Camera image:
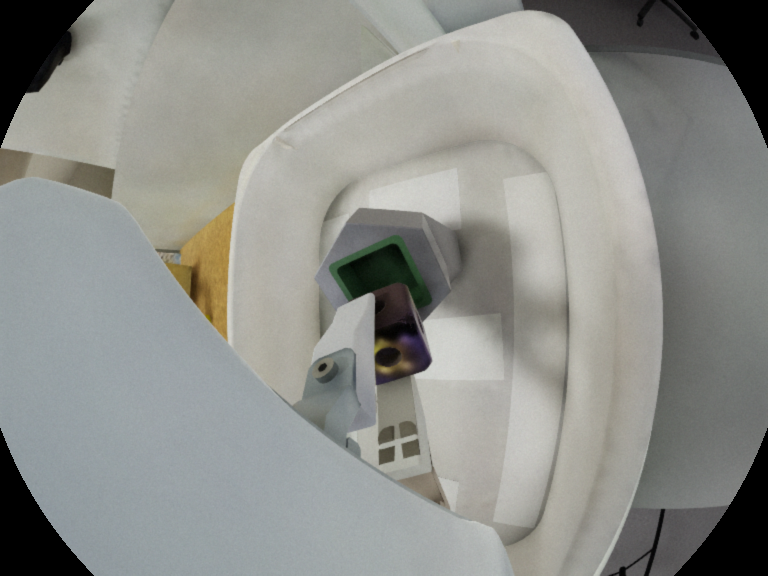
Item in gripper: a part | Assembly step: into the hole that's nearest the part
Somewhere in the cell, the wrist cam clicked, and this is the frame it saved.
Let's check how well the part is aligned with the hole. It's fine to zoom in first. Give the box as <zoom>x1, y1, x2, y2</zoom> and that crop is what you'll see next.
<zoom>300, 200, 490, 390</zoom>
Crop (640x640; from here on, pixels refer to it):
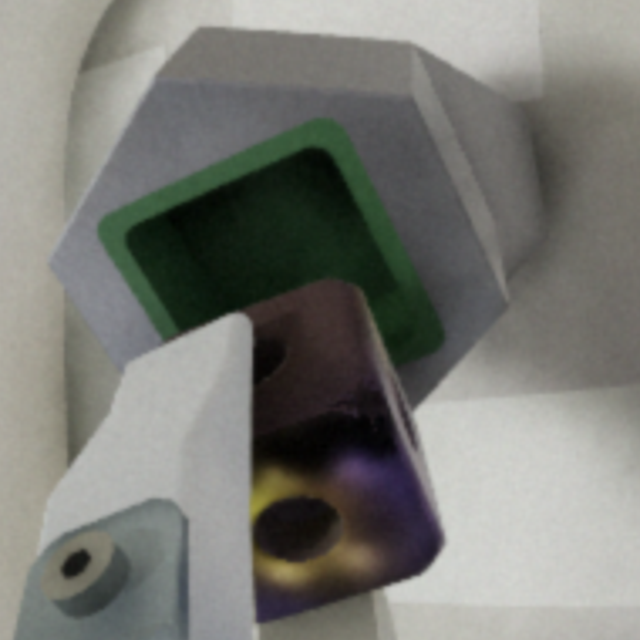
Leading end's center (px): [287, 385]
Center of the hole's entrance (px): [271, 284]
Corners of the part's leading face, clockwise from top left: [148, 339], [349, 264], [416, 426], [235, 488]
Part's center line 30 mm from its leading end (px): [297, 509]
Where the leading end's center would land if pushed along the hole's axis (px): [294, 352]

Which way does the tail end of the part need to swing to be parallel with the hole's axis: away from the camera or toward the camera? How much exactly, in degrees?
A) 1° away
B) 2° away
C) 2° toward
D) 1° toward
B

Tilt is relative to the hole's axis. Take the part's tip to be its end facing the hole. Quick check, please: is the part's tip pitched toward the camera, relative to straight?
No

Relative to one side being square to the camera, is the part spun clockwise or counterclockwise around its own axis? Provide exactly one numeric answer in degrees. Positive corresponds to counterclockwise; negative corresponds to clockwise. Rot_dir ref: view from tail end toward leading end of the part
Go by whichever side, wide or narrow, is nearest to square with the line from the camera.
18

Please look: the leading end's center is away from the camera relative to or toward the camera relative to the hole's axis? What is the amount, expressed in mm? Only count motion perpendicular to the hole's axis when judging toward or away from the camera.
Away, 11.7 mm

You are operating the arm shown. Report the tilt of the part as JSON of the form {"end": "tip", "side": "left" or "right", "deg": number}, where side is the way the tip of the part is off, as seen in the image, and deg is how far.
{"end": "tip", "side": "left", "deg": 9}

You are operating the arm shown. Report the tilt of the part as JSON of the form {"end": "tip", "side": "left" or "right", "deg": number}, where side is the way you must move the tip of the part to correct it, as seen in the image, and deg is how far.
{"end": "tip", "side": "right", "deg": 9}

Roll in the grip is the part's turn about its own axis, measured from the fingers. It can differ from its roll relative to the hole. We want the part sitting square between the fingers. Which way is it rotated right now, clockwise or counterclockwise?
Right now it's rotated clockwise, by 5°.

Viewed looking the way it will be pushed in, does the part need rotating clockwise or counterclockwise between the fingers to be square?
counterclockwise

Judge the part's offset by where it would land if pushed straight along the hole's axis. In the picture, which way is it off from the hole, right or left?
right

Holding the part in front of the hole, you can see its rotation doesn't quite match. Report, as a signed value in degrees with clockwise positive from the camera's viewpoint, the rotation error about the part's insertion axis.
+5 degrees
